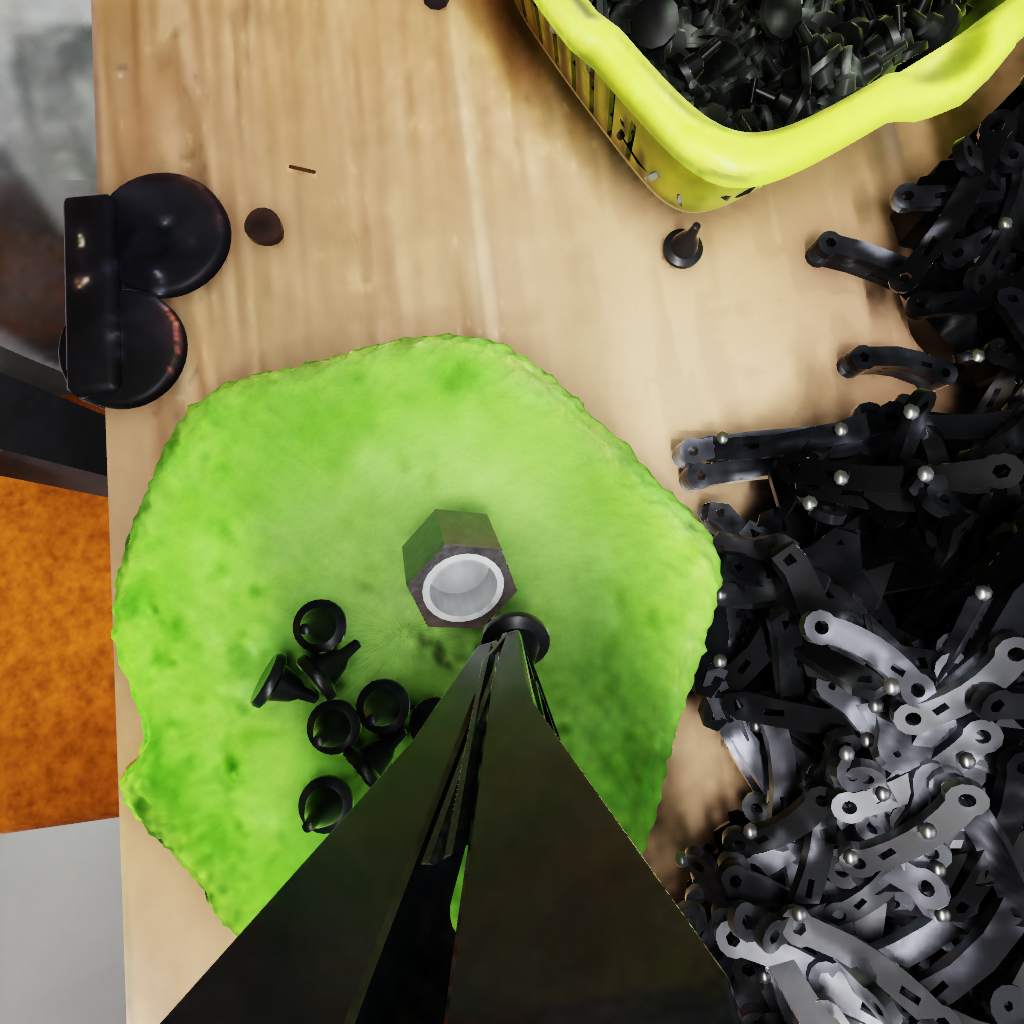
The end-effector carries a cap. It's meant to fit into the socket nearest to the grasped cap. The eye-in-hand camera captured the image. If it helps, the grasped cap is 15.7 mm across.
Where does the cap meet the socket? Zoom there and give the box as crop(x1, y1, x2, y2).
crop(360, 480, 610, 730)
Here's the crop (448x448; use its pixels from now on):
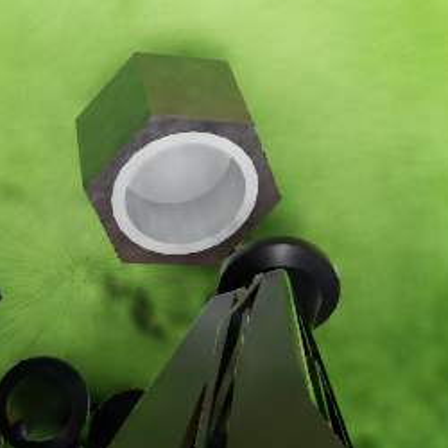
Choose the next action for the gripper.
Swing the cap's rear end 10 degrees right and 3 degrees away from the camera, pivoting on its leading end. Shift the cap 8 mm left and 5 mm toward the camera. Then push it straight in.
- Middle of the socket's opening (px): [186, 195]
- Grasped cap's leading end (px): [278, 279]
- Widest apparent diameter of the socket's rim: 124 px
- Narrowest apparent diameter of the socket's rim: 99 px
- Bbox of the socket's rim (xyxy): [124, 142, 246, 244]
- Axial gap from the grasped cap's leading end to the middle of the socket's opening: 17 mm
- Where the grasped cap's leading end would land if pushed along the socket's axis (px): [250, 202]
